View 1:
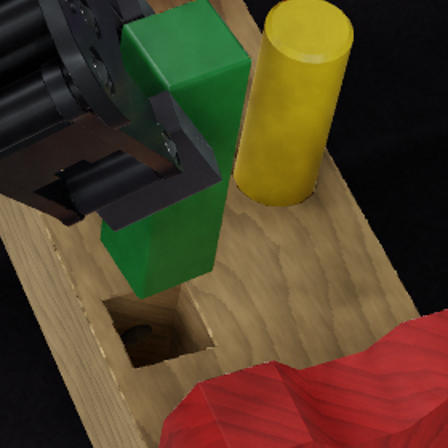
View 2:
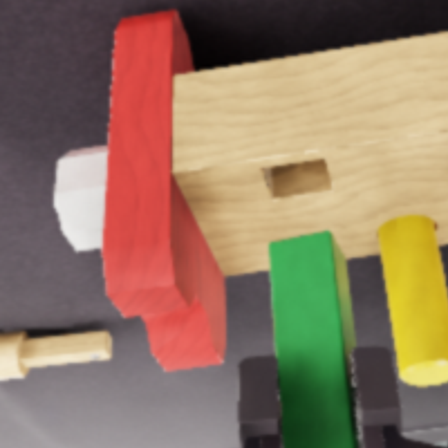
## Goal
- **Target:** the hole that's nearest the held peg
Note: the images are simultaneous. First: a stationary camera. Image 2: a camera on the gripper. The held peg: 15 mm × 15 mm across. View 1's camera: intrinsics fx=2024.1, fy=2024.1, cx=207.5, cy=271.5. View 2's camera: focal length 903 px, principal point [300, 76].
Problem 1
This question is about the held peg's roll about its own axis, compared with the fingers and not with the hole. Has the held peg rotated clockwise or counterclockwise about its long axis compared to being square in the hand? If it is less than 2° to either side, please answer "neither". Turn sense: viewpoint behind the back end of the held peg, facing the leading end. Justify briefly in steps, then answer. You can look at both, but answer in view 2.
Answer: Across its leading end, its midline runs from [276, 254] to [338, 241]
Square in the fingers, that would run from [275, 251] to [339, 245]
So it's rolled about 14° counterclockwise
=> Counterclockwise
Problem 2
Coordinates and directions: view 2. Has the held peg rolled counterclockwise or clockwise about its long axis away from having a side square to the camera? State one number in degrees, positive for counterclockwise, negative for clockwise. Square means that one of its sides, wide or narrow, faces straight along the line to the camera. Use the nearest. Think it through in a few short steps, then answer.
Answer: Across its leading end, its midline runs from [276, 254] to [338, 241]
Square to the camera, that would run from [275, 251] to [339, 245]
So it's rolled about 13° counterclockwise
=> +13
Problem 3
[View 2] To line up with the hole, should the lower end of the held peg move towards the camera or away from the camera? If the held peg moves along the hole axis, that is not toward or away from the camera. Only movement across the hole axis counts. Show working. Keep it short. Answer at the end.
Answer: View 2: leading end at [307, 248], hole at [298, 180]
View 1: leading end at [156, 255], hole at [159, 322]
Let g be the gap along the axis, d the offset away from view 2's camera, and s the offset to the right in view 2
s ≈ 0.5 mm
In view 2 it looks 15.8 mm out along the axis: 0.85 g + 0.52 d = 15.8
In view 1 it looks -2.4 mm across the axis (right is positive): 0.91 d - 0.41 s = -2.4
Solving: g = 20.1 mm, d = -2.4 mm
=> Away
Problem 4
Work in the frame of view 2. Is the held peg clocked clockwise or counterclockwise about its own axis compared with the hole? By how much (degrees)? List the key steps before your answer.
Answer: Across its leading end, its midline runs from [276, 254] to [338, 241]
Matched to the hole, that would run from [275, 253] to [339, 243]
So it's rolled about 7° counterclockwise
=> 7° counterclockwise
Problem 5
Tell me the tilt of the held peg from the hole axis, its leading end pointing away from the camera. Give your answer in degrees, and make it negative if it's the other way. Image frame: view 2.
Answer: +1
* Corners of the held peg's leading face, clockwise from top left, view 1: [96, 238], [173, 208], [216, 272], [139, 304]
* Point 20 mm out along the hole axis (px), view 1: [170, 255]
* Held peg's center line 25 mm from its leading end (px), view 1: [169, 163]
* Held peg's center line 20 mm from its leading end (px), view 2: [315, 330]
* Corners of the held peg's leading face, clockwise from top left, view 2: [266, 240], [330, 226], [346, 256], [285, 268]
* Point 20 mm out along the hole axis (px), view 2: [305, 253]
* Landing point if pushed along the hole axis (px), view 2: [300, 175]
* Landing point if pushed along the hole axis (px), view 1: [145, 322]
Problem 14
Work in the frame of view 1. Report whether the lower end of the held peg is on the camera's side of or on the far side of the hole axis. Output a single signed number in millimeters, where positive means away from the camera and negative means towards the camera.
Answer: -0.5
